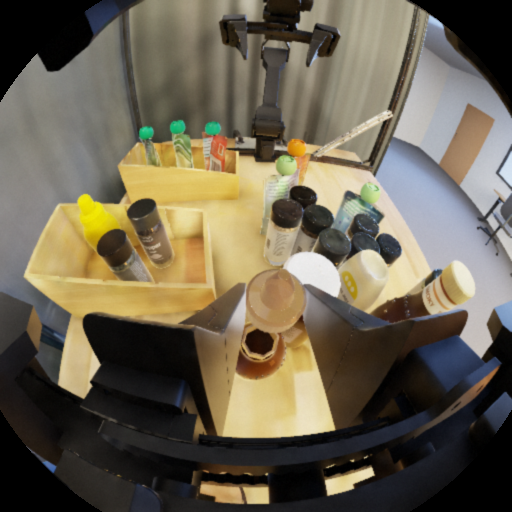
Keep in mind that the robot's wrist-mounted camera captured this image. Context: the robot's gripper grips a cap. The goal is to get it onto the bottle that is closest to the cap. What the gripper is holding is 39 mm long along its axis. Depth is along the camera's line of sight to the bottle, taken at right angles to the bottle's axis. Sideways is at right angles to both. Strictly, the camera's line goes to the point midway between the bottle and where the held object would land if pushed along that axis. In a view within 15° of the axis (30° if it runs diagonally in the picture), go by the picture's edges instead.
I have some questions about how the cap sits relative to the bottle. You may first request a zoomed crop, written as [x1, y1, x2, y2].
[190, 250, 330, 390]
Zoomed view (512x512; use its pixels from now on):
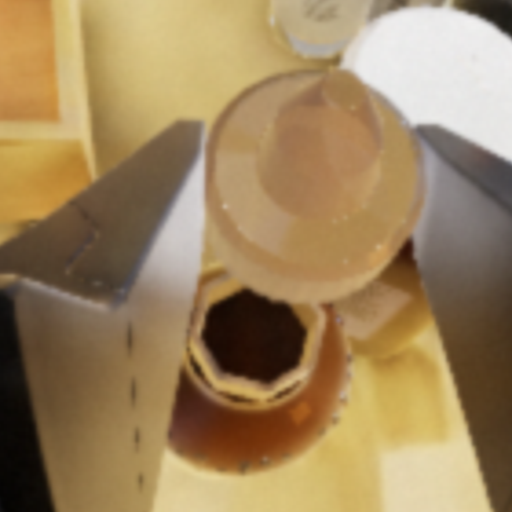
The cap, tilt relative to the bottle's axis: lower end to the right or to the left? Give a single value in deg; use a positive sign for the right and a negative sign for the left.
+1
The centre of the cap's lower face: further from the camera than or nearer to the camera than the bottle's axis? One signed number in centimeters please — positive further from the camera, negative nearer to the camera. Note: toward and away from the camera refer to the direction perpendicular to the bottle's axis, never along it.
+1.2
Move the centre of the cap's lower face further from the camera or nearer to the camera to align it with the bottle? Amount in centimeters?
nearer, 1.2 cm
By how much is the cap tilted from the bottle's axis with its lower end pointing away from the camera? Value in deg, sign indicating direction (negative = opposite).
+5
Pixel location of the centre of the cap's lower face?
[303, 205]
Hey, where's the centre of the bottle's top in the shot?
[259, 325]
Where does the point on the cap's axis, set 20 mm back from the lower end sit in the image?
[320, 156]
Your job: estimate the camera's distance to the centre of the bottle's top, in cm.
13.9 cm
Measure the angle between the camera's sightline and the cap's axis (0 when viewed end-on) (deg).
19 deg
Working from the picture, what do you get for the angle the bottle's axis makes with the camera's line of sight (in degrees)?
14 deg
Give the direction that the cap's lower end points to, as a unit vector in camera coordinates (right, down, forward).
[-0.03, 0.53, 0.85]
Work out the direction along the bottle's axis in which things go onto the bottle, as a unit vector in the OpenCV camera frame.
[-0.07, 0.59, 0.81]
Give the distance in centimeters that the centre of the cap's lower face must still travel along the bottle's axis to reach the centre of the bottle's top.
Unclear when looking along the axis: roughly 2.8 to 4.3 cm. A look from the side would settle it.
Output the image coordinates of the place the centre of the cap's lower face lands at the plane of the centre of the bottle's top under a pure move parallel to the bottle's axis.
[278, 267]
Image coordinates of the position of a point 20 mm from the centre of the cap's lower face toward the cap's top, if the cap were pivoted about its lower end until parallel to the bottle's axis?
[326, 146]
